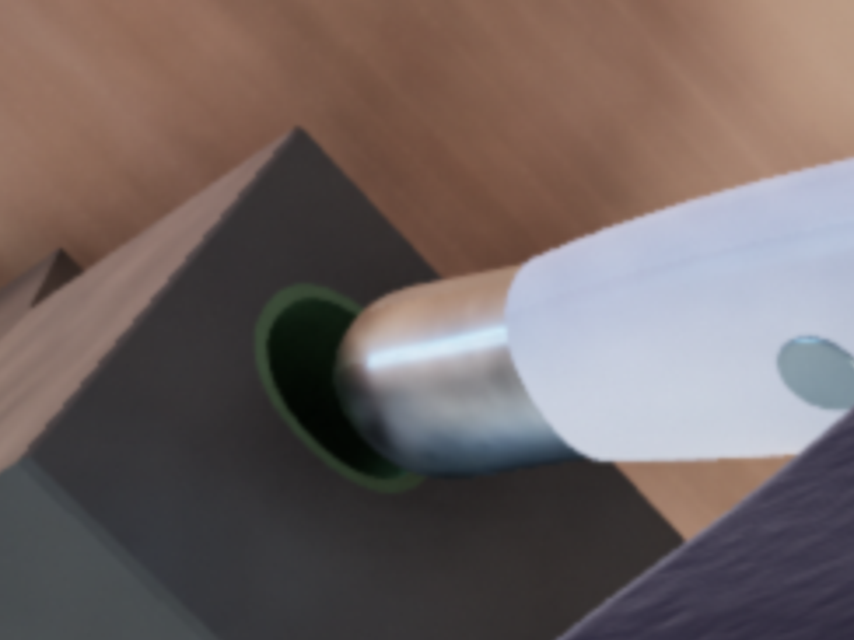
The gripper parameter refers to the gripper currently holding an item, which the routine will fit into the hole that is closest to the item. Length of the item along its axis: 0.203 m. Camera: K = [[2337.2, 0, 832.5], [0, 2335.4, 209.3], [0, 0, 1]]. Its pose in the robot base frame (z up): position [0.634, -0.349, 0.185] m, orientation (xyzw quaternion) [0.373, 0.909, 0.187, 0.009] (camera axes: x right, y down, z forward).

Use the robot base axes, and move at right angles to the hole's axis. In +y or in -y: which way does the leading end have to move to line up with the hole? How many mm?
+y, 1.5 mm
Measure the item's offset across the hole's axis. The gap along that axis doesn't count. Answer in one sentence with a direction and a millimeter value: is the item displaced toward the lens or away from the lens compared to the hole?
It is displaced 5.8 mm toward the lens.
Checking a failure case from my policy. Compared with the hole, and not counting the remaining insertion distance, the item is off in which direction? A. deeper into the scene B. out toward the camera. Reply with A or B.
B
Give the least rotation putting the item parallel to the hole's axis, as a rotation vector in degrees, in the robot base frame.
[4, -8, 10]
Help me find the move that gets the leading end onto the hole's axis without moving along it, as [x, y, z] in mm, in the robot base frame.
[-2.3, 1.5, -5.2]
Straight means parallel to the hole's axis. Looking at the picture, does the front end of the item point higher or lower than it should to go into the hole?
higher
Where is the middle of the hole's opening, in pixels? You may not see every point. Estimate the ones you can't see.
x=349, y=389
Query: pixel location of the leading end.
x=361, y=397
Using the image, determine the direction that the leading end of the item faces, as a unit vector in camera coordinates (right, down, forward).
[-0.82, 0.18, 0.54]
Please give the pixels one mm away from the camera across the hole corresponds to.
10.6
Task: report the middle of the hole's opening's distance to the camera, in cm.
15.8 cm
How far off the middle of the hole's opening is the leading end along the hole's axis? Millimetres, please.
6.0 mm
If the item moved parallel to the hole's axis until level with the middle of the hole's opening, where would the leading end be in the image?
x=300, y=432
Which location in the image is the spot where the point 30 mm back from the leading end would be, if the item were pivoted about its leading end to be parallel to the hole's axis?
x=706, y=197
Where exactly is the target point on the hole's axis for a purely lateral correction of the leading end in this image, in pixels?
x=409, y=354
